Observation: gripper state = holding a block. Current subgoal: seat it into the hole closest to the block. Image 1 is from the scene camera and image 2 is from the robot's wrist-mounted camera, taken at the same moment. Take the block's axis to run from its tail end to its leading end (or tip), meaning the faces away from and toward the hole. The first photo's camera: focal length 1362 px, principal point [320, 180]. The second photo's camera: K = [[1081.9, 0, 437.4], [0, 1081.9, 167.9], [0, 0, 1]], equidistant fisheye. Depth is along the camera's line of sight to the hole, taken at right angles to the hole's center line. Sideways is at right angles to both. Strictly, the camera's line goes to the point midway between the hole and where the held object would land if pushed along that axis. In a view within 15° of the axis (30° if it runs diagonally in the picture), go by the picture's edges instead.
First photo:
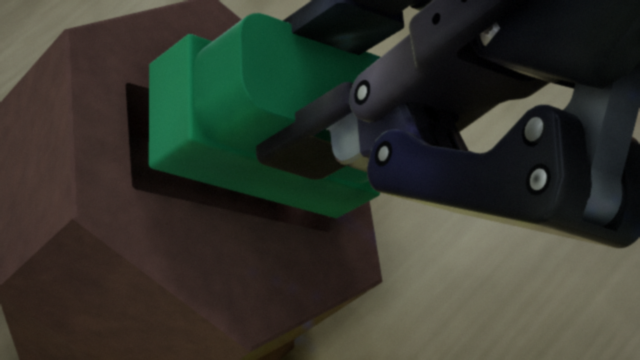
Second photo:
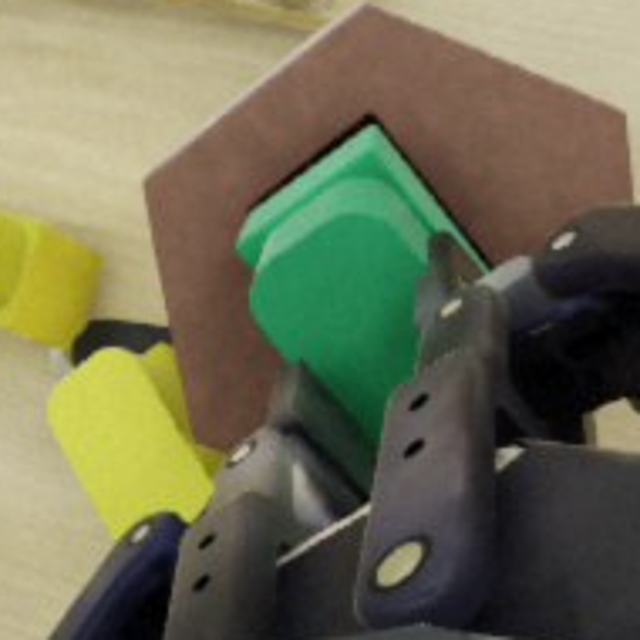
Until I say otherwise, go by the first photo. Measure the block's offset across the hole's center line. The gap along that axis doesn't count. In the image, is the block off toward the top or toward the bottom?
Top
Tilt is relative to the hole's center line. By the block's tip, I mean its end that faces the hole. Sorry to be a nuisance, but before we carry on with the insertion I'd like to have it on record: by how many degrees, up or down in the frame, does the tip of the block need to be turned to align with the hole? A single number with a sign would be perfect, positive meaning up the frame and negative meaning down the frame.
-5°
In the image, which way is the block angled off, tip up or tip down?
Tip up
